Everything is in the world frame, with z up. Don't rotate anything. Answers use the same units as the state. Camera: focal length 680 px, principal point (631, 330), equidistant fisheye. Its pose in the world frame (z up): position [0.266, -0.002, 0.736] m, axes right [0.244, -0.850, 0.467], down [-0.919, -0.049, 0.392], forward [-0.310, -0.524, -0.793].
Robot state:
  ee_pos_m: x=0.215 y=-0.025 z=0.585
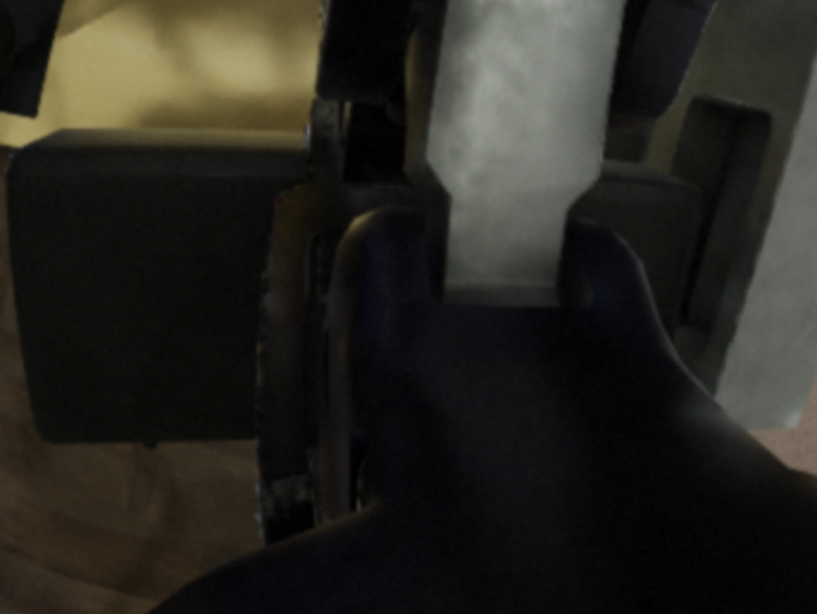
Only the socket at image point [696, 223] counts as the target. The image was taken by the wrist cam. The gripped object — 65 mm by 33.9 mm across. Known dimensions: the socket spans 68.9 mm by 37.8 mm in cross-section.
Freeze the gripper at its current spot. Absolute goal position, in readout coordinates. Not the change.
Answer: x=0.215 y=-0.025 z=0.585

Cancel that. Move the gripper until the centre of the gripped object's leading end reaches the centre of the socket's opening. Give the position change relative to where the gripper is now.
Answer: x=0.021 y=-0.003 z=0.006
